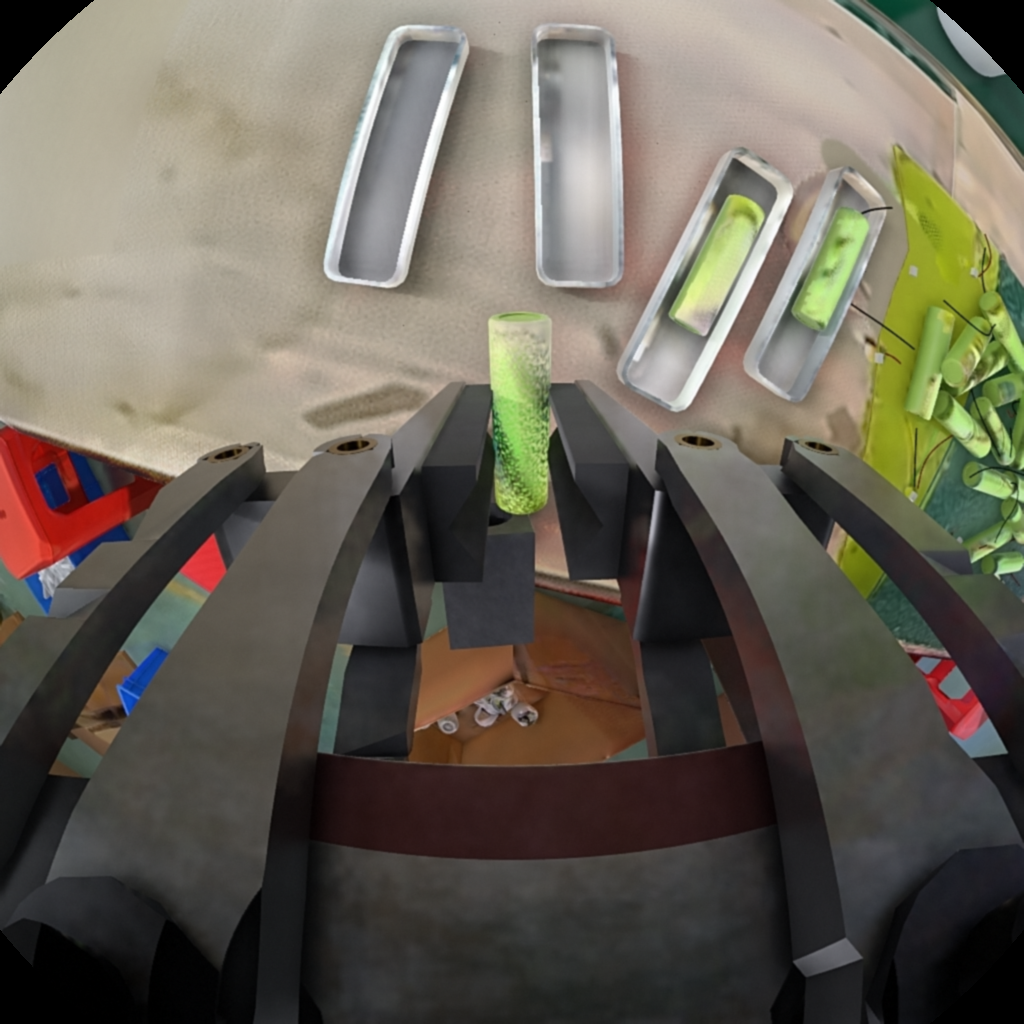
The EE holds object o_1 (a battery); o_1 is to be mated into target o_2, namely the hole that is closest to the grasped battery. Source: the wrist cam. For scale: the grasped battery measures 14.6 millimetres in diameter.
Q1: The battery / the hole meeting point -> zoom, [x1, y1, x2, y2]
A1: [360, 310, 640, 590]
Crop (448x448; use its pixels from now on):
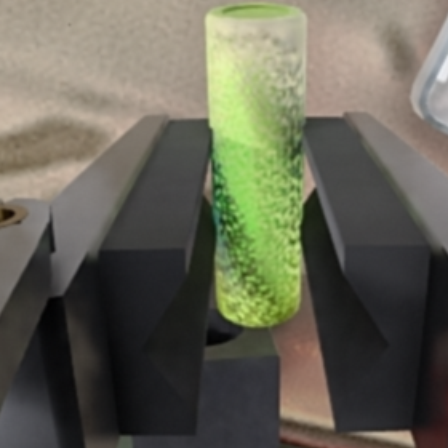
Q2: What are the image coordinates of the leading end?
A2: (258, 305)
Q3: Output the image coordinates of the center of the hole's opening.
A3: (200, 326)
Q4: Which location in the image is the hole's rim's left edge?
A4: (155, 327)
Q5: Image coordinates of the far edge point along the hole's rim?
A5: (201, 307)
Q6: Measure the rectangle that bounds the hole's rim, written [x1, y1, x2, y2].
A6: [155, 307, 245, 347]
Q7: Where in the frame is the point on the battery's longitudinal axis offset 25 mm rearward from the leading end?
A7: (257, 176)
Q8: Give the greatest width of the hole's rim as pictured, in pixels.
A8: 90
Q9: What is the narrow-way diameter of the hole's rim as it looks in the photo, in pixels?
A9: 39
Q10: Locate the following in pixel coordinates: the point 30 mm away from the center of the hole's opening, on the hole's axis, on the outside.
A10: (193, 171)
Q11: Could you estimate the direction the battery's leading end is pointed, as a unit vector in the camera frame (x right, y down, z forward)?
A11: [0.02, 0.81, 0.58]
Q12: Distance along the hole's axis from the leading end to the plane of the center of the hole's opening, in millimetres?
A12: 7 mm
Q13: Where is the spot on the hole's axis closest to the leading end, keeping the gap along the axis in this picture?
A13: (198, 294)
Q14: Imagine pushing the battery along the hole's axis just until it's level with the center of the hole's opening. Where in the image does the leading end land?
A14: (258, 338)
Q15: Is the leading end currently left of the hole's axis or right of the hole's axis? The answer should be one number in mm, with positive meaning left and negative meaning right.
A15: -11
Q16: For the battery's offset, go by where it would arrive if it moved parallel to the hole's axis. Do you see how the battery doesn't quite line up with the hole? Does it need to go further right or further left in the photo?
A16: It needs to go further left.
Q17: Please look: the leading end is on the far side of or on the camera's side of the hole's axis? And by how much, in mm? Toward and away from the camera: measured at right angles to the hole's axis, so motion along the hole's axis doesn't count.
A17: 6 mm to the camera's side
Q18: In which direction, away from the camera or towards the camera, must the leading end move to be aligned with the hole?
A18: Away
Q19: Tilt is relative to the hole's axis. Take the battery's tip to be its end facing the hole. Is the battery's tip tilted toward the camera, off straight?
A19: No.
